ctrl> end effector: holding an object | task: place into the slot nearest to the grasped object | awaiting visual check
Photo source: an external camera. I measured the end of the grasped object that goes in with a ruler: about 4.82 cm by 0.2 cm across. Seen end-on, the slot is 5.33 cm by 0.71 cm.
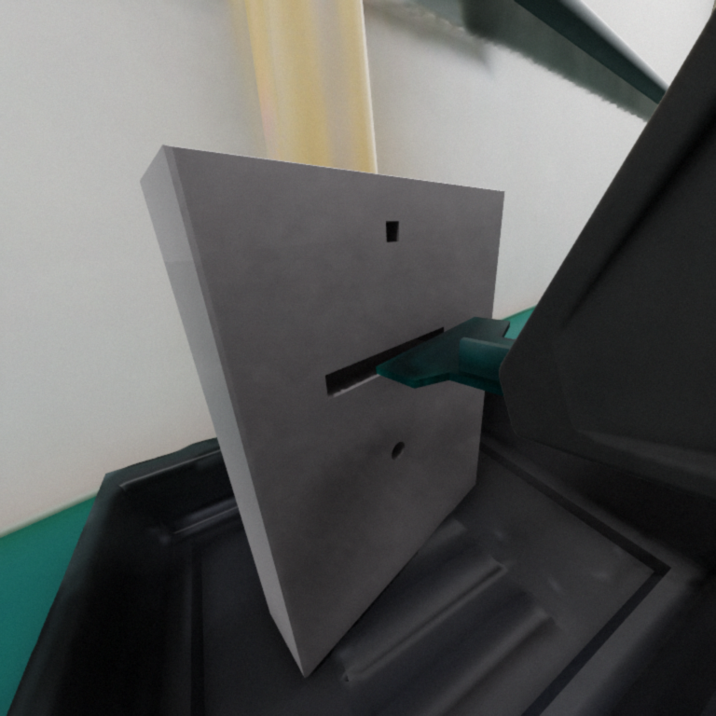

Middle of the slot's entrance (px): [395, 357]
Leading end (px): [431, 340]
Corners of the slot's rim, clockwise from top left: [325, 375], [444, 326], [443, 345], [328, 400]
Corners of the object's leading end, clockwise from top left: [375, 366], [470, 316], [470, 321], [376, 373]
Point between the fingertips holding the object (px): [590, 355]
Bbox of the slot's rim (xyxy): [325, 326, 444, 400]
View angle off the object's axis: 59°
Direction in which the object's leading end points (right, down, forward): [-0.68, -0.24, 0.69]
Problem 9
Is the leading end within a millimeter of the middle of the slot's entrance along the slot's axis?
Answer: No
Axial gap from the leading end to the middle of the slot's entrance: 8 mm
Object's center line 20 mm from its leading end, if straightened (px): [500, 355]
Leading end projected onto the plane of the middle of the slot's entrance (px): [408, 335]
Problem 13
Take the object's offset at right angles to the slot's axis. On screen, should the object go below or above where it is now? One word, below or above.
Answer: below
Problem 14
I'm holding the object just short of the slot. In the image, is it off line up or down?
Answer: up
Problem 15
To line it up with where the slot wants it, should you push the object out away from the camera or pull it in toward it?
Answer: Pull in
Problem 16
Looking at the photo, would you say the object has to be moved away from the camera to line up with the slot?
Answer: No
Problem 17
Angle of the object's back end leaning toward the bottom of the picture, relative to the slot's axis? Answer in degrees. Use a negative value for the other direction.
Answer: 1
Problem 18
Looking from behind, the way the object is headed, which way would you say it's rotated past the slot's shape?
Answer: Counterclockwise.
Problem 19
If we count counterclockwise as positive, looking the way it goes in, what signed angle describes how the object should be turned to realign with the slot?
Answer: -3°
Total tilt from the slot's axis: 1°
